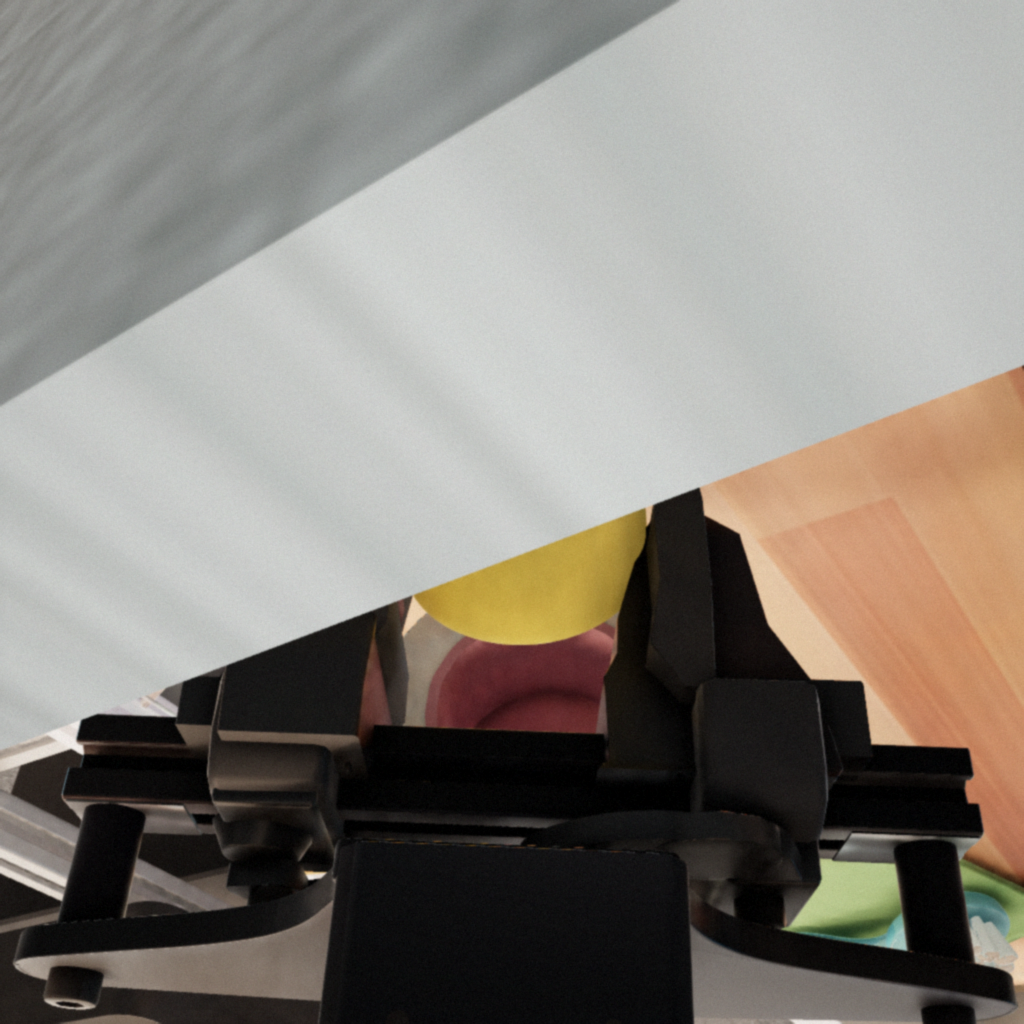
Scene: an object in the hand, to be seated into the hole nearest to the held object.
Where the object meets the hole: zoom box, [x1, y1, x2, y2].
[240, 360, 800, 920]
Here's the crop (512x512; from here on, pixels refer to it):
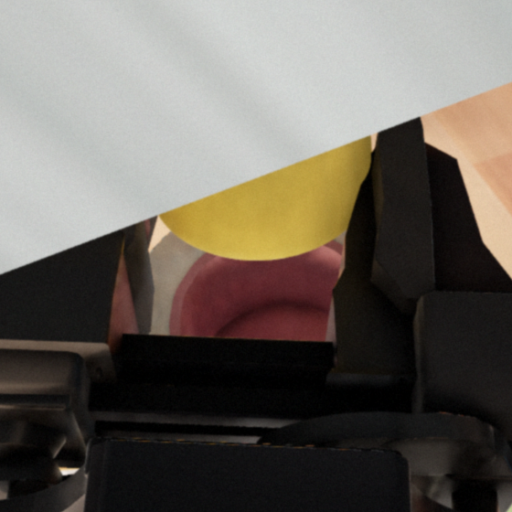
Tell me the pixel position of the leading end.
(261, 188)
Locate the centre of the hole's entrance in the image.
(276, 316)
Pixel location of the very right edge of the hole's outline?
(373, 306)
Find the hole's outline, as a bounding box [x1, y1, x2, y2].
[179, 236, 373, 405]
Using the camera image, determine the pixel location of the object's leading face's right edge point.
(368, 180)
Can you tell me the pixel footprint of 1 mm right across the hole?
5.8
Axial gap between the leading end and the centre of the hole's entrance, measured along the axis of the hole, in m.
0.0418 m
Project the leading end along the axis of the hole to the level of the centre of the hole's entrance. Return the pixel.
(276, 336)
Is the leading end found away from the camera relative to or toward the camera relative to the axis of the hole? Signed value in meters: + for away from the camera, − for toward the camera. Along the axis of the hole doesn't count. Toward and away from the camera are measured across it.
-0.0038
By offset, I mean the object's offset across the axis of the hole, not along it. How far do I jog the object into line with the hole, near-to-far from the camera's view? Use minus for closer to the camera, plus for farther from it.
+3.8 mm
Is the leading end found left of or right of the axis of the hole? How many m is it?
0.0003 m left
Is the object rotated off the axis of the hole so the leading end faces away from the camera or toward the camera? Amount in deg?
10° toward
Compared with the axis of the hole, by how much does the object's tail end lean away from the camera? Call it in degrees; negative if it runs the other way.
10
